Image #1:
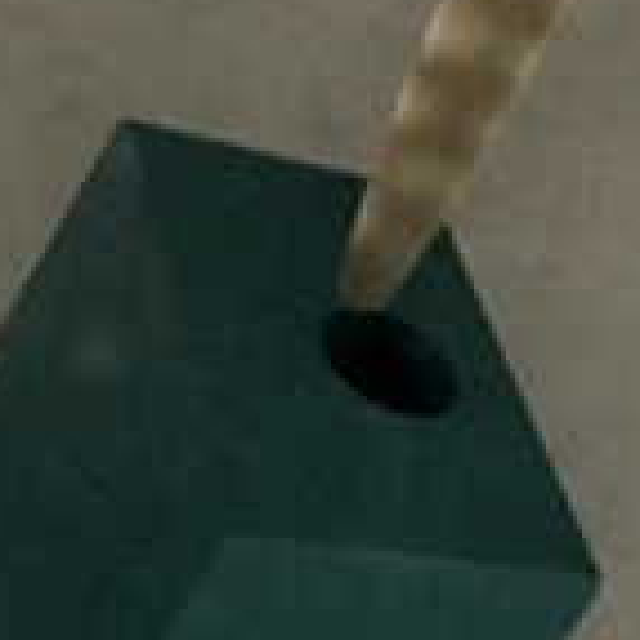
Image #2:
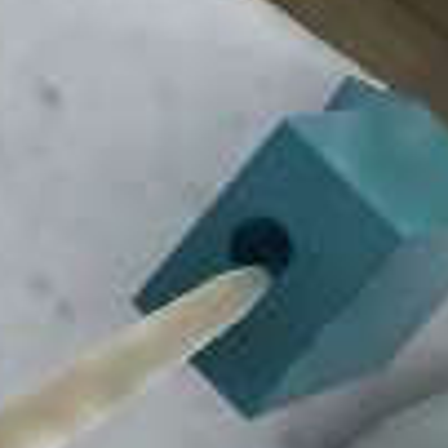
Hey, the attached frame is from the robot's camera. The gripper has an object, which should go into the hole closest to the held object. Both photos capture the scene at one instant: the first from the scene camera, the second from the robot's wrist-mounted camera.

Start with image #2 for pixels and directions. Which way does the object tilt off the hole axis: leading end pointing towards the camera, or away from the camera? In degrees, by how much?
Away, 8.7°
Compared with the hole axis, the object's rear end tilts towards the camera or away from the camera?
Towards
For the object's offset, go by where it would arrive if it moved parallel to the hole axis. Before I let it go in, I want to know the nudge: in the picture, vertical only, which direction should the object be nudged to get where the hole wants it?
Up
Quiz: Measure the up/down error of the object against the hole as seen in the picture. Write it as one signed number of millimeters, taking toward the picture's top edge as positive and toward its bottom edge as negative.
-3 mm
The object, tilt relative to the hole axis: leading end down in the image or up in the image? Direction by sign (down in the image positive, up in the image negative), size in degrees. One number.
-5.0
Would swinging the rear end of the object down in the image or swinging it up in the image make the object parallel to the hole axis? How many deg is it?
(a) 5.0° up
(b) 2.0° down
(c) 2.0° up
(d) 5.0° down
a
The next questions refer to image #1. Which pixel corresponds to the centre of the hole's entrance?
(389, 360)
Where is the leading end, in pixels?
(358, 299)
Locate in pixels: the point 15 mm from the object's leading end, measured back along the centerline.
(469, 72)
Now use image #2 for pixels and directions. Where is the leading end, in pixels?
(259, 276)
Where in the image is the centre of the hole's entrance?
(260, 249)
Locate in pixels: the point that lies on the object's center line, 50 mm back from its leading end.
(144, 353)
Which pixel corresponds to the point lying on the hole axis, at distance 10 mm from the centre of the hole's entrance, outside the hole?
(225, 257)
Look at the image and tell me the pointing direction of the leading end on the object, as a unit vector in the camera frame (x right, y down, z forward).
[0.27, -0.14, 0.95]
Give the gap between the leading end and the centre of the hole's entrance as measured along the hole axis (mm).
2 mm
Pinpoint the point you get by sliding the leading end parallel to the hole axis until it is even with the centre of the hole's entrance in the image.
(266, 274)
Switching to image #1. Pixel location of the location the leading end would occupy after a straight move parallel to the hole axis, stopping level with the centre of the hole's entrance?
(338, 330)
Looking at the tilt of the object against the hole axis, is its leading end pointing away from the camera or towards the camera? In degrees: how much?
Away, 8.8°
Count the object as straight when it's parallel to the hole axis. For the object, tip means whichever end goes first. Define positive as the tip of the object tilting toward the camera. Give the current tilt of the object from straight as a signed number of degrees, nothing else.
-8.8
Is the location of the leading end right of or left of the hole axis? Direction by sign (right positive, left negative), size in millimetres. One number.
-3
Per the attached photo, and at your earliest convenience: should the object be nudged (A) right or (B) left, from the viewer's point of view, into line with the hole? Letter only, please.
A
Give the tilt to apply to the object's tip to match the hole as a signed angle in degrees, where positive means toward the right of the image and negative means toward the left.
-4.8°
